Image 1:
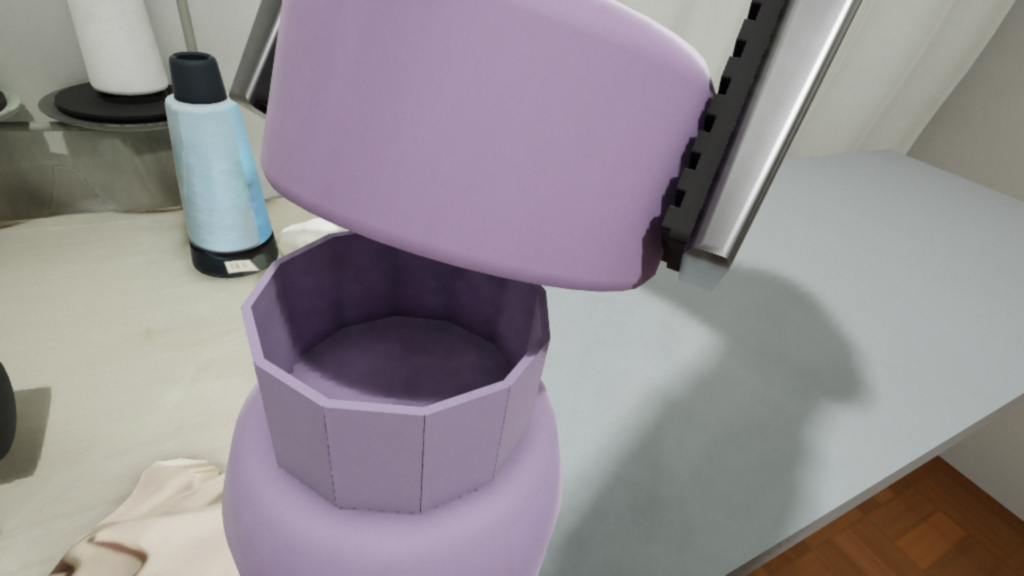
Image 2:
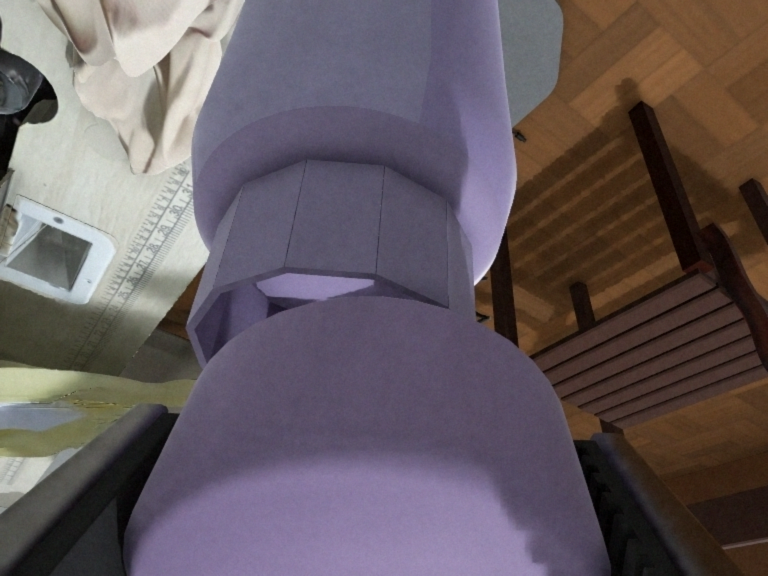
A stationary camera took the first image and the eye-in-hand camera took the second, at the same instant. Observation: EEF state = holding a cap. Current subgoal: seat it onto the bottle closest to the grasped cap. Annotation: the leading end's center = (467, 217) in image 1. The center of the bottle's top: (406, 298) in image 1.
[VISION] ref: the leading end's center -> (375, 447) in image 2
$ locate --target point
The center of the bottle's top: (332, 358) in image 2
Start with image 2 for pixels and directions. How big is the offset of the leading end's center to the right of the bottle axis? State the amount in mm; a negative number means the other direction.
+8
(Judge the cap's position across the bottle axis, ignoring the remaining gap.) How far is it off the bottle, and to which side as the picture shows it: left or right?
8 mm to the right
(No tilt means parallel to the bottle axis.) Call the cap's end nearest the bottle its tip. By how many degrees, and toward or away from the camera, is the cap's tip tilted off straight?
20 degrees, away from the camera.
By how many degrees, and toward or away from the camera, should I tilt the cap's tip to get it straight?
20 degrees, toward the camera.
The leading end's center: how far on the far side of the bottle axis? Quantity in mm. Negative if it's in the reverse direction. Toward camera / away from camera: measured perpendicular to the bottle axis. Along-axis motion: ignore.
-4
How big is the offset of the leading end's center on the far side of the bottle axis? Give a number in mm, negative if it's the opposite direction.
-4
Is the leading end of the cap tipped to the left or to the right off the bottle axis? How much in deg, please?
1 degree right
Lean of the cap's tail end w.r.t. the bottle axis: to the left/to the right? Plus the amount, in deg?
1 degree left
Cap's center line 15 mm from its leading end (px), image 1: (495, 114)
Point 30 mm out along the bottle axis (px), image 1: (408, 119)
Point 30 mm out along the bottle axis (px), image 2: (309, 541)
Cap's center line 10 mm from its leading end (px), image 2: (371, 503)
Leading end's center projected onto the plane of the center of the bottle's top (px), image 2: (381, 351)
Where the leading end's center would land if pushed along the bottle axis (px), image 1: (459, 307)
